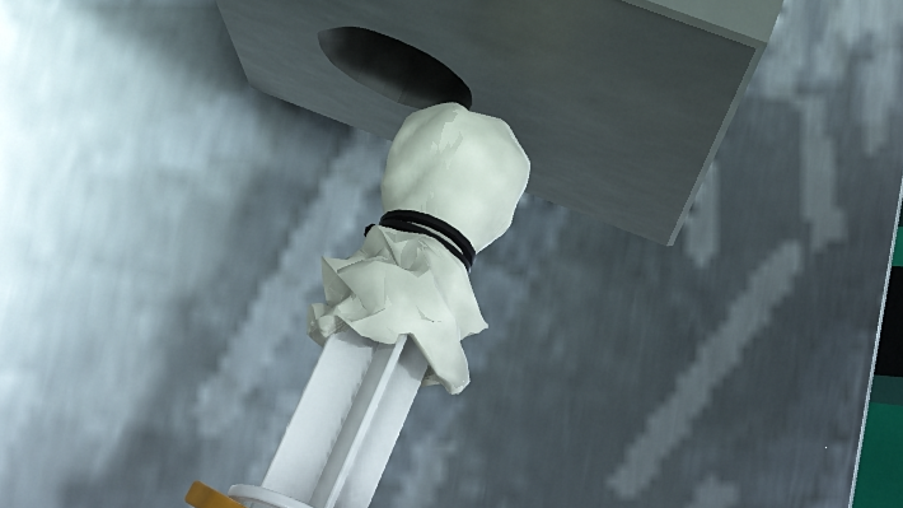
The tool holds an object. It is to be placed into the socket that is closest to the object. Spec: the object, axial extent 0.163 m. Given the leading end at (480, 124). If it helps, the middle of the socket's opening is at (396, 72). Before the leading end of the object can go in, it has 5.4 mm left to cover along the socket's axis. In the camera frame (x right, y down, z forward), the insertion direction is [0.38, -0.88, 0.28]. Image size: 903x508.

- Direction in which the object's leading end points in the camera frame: [0.37, -0.84, 0.40]
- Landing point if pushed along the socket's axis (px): (495, 91)
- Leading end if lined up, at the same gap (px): (381, 104)
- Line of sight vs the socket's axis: 70 degrees

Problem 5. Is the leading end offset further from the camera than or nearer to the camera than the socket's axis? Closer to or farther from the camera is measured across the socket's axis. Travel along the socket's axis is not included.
Nearer

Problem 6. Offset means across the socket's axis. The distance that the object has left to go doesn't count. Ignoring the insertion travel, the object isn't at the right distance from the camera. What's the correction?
Move it farther from the camera.

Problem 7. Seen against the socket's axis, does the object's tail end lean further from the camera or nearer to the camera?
Nearer

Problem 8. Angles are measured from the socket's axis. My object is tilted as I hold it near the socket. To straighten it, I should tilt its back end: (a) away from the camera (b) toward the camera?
a

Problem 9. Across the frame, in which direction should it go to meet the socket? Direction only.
left
